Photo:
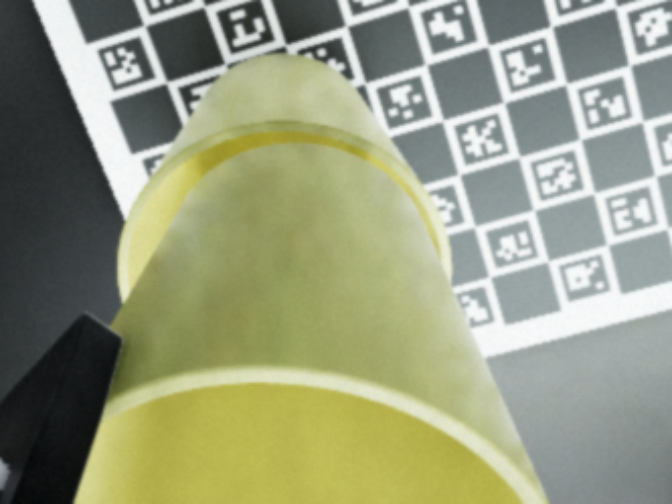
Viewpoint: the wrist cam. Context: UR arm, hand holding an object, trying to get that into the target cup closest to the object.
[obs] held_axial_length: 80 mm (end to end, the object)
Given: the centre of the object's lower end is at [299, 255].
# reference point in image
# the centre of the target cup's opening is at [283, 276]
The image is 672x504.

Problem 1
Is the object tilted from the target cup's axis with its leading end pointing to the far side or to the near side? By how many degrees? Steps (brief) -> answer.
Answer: If it were straight, the object would be seen about 31° from end-on
It's seen about 34° from end-on
Its tail end leans 34 - 31 = 3° to the far side, so its leading end points to the near side
Answer: near side, 3°
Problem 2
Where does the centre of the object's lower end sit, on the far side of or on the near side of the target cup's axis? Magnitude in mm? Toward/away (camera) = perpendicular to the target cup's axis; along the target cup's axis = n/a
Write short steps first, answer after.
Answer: Leading end at [299, 255], target cup at [283, 276]
Gap along the axis ≈ 4.8 mm
Pushed straight in, it lands at [298, 243]
Its miss has a component of 32.7 px to the near side
Scale that way ≈ 3.82 px/mm
Offset = 32.7 / 3.82 = 8.6 mm
Answer: near side, 8.6 mm
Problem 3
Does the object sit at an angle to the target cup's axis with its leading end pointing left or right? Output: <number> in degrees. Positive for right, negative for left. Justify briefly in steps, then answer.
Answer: Leading end at [299, 255]
50 mm back along its center line: [289, 428]
If it were straight, that would be at [306, 416]
The difference has a component of 17.5 px left
At about 5.94 px/mm, that's 17.5 / 5.94 = 2.9 mm
Its tail end leans asin(2.9 / 50) = 3° that way, so its leading end points right
Answer: 3
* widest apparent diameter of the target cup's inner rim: 313 px
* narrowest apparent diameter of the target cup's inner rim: 274 px
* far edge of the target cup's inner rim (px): [287, 408]
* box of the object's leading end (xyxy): [172, 140, 428, 359]
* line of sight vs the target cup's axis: 33°
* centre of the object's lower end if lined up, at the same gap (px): [283, 288]
